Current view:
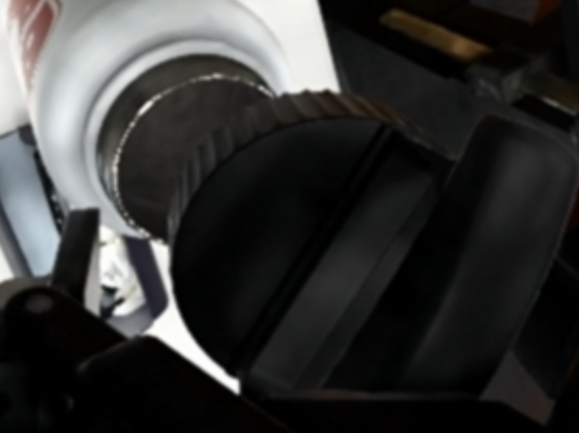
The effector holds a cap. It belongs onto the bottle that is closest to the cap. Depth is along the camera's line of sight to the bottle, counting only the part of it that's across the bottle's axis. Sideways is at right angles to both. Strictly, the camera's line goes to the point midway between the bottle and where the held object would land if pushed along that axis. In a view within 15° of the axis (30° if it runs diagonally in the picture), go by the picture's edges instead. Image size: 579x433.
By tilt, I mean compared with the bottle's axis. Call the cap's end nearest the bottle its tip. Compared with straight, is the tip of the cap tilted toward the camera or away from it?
The tip is tilted 14° away from the camera.

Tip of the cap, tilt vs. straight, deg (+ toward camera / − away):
-14°

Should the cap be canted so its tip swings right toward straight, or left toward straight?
Left

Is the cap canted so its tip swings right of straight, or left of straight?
Right
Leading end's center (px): (307, 222)
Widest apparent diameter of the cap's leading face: 282 px
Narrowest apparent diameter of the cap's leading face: 248 px
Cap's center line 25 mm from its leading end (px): (333, 274)
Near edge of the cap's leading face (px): (228, 115)
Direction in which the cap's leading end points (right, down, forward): [0.00, -0.32, 0.95]
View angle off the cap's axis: 29°
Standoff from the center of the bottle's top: 39.7 mm
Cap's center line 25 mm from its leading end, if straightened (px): (362, 282)
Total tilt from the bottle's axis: 16°
